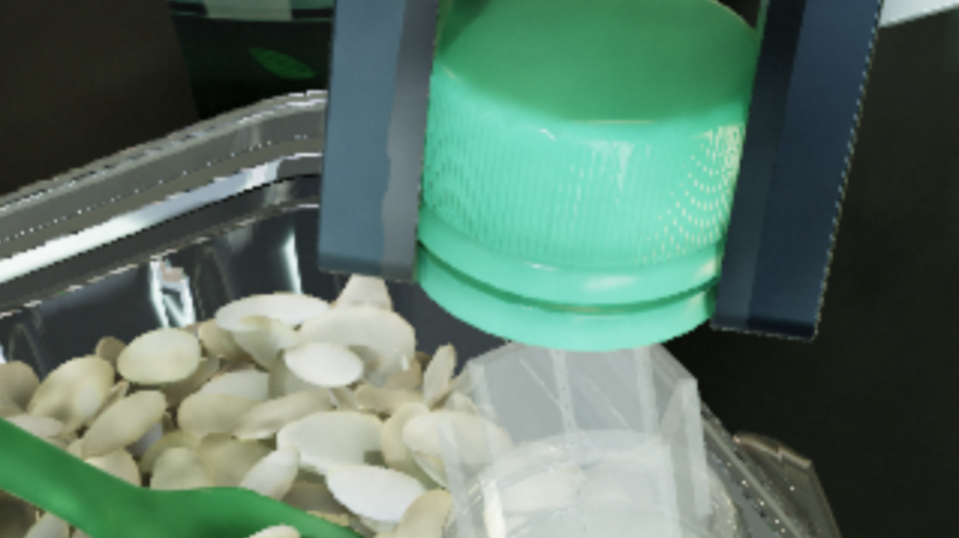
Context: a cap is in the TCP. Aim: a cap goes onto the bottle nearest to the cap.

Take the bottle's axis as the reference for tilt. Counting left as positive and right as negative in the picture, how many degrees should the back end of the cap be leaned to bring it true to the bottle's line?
13.6°

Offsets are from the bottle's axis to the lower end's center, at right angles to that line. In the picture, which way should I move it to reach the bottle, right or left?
left
